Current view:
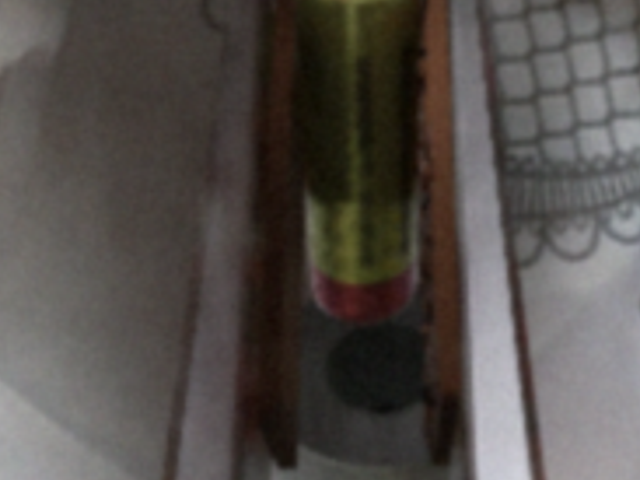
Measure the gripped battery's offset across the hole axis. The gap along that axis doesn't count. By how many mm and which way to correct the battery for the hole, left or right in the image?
2 mm right
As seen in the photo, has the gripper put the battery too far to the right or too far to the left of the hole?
It has put it too far to the left.
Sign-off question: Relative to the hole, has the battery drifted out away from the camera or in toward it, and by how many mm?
In toward the camera, 1 mm
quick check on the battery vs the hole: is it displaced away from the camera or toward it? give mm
toward the camera, 1 mm
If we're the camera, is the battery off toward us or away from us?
toward us
